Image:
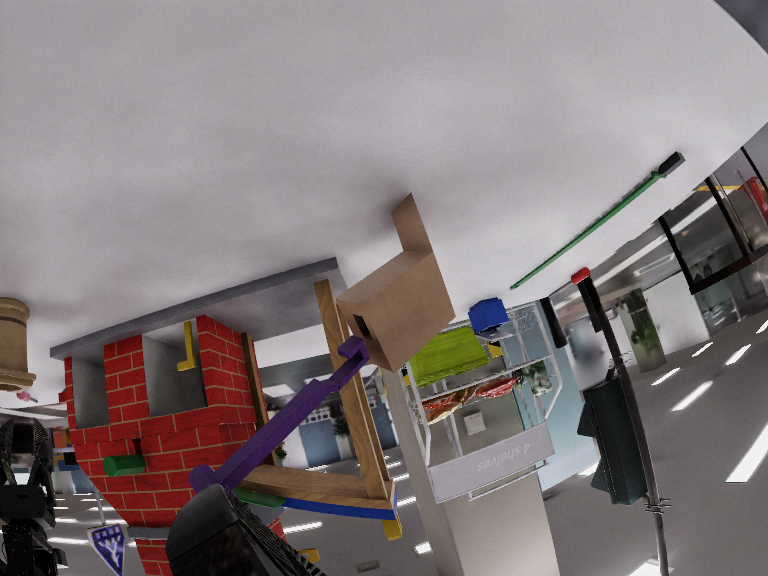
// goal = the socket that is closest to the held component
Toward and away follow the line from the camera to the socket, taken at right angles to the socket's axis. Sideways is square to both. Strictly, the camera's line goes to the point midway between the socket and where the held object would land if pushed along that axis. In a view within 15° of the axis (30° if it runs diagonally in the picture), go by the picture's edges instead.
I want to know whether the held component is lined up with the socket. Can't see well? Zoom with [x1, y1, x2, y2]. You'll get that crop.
[270, 310, 410, 450]
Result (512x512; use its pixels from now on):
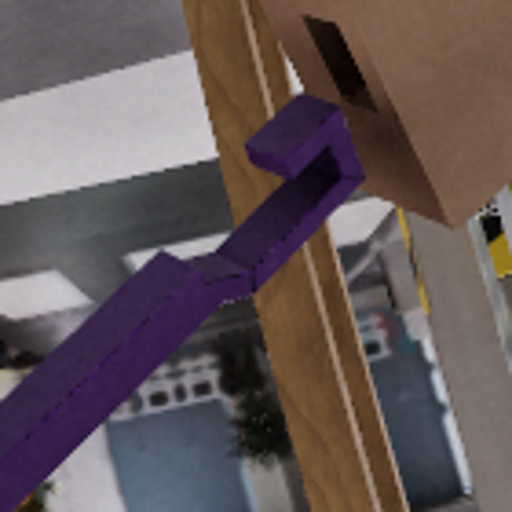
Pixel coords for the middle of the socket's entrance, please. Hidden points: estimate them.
[340, 64]
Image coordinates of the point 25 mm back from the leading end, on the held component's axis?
[216, 250]
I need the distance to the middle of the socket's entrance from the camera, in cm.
18.9 cm
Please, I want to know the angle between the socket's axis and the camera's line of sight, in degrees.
67.3 degrees
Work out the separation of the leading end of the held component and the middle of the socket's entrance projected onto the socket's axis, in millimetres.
6.9 mm
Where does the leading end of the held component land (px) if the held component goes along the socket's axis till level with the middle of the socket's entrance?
[368, 106]
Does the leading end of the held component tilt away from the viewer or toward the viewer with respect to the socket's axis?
away
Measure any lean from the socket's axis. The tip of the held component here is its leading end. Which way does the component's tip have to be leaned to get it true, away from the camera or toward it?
Toward
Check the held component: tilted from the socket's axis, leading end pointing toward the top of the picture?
yes
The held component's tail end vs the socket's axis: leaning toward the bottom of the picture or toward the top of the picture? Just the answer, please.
down
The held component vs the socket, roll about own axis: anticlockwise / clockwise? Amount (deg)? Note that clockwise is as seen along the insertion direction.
clockwise, 11.5 degrees
